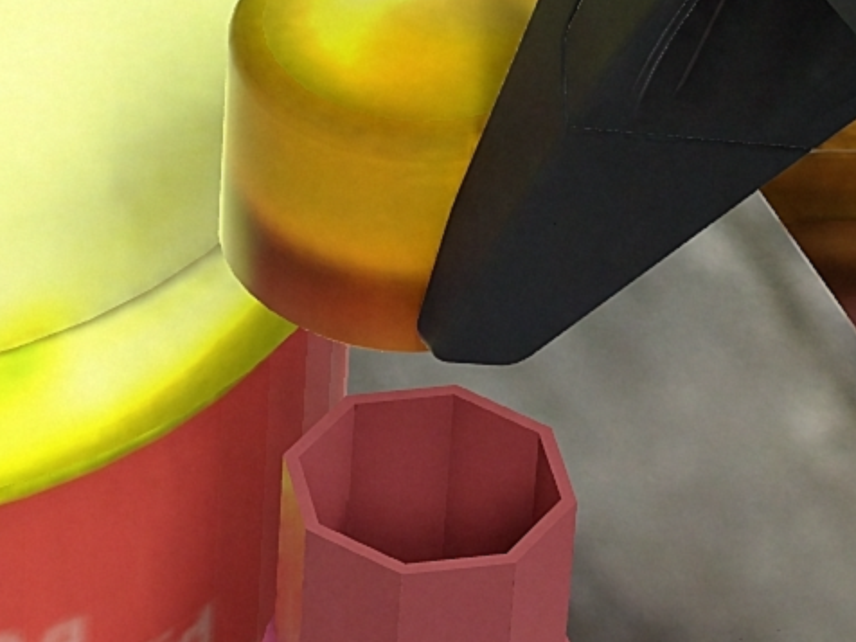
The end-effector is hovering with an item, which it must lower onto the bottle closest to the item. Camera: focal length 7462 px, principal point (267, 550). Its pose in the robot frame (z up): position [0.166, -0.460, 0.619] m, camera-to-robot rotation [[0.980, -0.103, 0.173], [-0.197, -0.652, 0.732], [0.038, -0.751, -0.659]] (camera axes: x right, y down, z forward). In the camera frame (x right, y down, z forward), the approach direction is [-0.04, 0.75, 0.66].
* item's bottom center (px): (399, 249)
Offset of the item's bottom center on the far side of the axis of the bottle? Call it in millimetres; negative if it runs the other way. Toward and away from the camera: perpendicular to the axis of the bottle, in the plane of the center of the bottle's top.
-2.5
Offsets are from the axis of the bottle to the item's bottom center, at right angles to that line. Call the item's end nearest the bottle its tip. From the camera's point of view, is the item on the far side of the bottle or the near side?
The near side
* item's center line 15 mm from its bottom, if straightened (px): (407, 123)
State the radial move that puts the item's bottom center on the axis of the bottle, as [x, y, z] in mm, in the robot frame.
[4.8, 1.3, 0.0]
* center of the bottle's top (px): (429, 478)
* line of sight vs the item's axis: 51°
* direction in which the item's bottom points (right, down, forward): [-0.04, 0.75, 0.67]
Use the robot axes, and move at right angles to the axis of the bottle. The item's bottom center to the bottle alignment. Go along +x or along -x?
+x
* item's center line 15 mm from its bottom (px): (408, 124)
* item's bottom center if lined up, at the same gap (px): (446, 235)
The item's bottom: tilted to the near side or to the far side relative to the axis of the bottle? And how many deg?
0°
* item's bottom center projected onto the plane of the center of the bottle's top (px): (384, 491)
